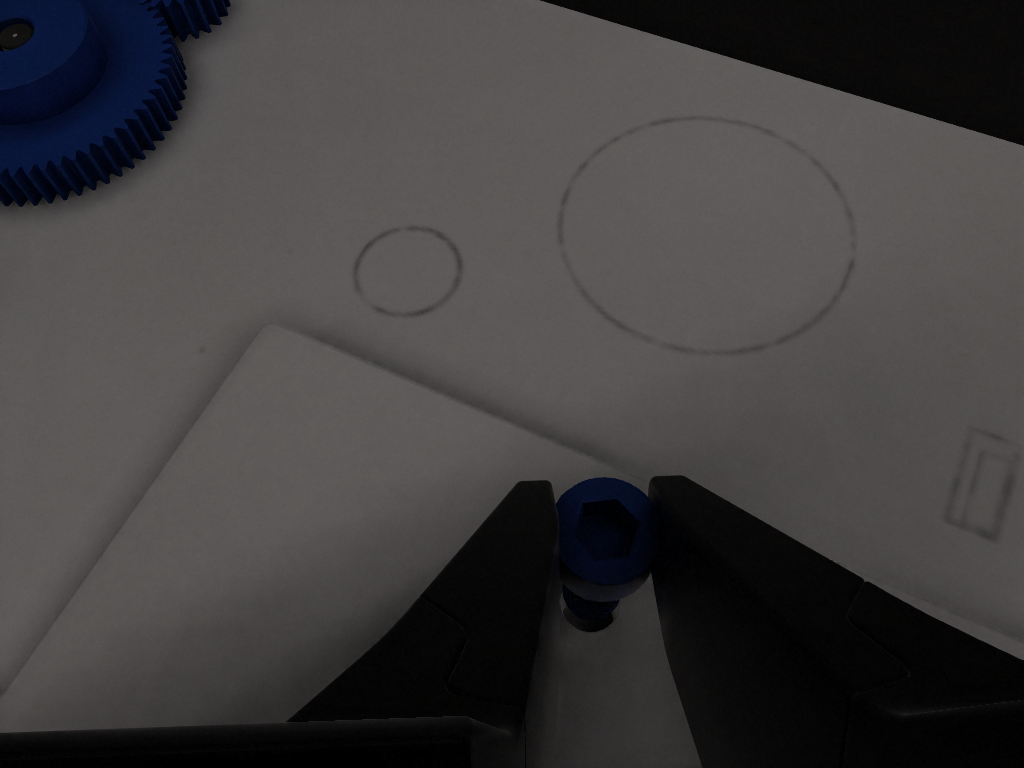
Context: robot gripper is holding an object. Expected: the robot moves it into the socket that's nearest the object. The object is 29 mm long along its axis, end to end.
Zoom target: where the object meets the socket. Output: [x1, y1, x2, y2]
[500, 530, 670, 700]
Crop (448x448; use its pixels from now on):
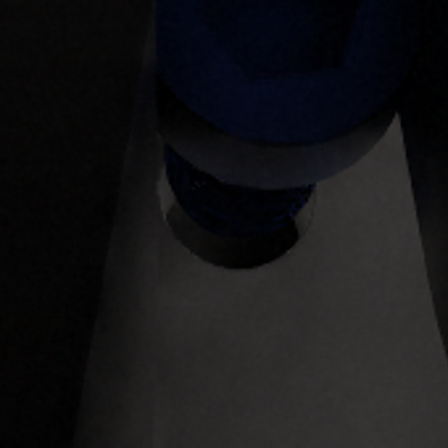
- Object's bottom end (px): (239, 160)
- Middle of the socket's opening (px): (237, 190)
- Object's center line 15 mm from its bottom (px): (258, 83)
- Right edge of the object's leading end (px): (318, 160)
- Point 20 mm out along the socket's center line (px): (249, 93)
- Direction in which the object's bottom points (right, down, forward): [0.02, 0.46, 0.89]
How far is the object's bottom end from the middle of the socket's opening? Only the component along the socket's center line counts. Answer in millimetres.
Hard to tell from nearly end-on: roughly 8 to 24 mm. A look from the side would help.
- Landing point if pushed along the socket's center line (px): (232, 216)
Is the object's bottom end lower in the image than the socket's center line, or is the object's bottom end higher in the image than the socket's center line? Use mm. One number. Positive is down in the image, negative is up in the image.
1.5
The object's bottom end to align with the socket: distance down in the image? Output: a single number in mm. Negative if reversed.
-1.5
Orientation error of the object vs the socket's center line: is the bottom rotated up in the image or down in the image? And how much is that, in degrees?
0.7 degrees up
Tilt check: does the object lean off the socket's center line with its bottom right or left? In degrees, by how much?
1.6 degrees left
